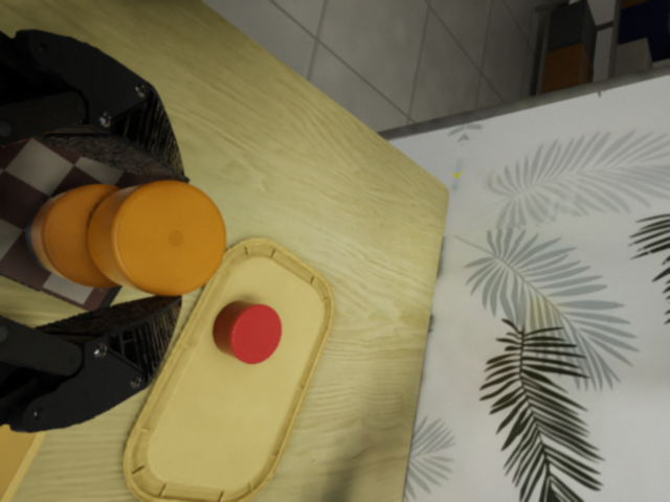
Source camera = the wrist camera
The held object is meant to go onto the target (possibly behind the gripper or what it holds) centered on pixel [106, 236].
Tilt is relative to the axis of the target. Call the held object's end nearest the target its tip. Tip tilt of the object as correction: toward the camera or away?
As correction, the tip should be tilted 2° away from the camera.
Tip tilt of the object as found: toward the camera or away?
As found, the tip is tilted 2° toward the camera.
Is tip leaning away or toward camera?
toward
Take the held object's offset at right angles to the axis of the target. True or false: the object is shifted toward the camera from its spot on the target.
False
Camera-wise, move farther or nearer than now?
Nearer
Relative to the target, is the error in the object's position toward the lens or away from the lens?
Away from the lens
